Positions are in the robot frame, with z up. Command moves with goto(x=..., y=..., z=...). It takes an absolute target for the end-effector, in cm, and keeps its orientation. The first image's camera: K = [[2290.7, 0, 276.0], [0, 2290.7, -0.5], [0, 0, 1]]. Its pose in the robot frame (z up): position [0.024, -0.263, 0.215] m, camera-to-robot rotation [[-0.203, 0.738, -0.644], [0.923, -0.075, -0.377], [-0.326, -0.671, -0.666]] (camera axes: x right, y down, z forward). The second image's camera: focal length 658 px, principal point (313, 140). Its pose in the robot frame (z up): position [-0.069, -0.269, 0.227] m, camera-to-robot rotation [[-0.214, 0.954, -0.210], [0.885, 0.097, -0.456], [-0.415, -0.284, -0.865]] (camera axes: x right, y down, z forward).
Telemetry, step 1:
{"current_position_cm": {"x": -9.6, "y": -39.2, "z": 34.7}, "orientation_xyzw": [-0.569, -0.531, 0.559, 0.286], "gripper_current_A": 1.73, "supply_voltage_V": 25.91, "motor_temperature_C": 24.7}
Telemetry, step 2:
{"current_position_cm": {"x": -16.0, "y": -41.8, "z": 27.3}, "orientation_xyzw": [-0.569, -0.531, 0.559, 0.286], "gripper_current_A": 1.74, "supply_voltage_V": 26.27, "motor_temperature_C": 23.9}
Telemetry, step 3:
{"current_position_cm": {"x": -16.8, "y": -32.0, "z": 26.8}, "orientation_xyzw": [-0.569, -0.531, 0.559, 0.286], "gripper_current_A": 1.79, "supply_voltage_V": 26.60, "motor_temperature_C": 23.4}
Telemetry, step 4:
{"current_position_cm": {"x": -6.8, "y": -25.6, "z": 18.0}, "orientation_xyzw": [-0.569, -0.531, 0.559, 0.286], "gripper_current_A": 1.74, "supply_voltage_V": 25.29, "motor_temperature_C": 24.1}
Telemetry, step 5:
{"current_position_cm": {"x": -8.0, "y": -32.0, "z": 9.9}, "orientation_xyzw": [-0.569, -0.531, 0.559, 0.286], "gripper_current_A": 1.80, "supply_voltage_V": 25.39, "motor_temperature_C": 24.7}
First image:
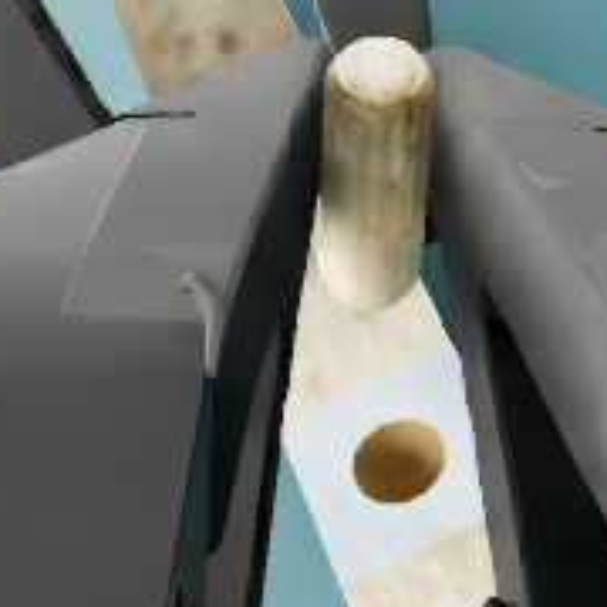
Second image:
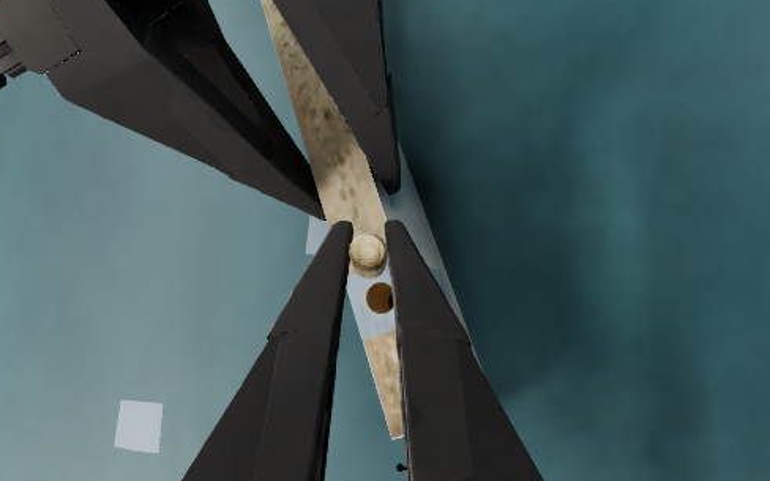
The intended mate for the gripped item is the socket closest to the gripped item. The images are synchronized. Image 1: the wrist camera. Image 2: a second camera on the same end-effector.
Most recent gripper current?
1.80 A

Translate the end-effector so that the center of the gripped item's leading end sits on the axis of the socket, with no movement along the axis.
goto(x=-7.3, y=-32.1, z=9.9)

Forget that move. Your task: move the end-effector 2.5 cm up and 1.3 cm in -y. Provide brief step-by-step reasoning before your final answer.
Now at {"x": -8.0, "y": -32.0, "z": 9.9}
Move by {"x": 0.0, "y": -1.3, "z": 2.5}
x: -8.0 + 0.0 = -8.0
y: -32.0 - 1.3 = -33.3
z: 9.9 + 2.5 = 12.4
So: goto(x=-8.0, y=-33.3, z=12.4)
